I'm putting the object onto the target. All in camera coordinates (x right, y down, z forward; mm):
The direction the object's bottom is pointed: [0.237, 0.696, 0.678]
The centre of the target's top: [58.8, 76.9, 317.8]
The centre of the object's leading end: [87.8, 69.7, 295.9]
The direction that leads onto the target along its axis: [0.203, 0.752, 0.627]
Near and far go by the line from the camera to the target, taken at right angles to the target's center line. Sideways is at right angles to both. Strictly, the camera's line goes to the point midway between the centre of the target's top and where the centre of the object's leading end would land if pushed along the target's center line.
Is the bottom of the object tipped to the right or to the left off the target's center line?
right
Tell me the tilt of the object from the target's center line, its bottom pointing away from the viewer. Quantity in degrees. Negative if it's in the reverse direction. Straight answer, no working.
+4
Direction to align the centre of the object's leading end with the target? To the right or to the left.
left
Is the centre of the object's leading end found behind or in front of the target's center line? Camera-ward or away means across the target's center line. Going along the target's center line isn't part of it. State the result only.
in front
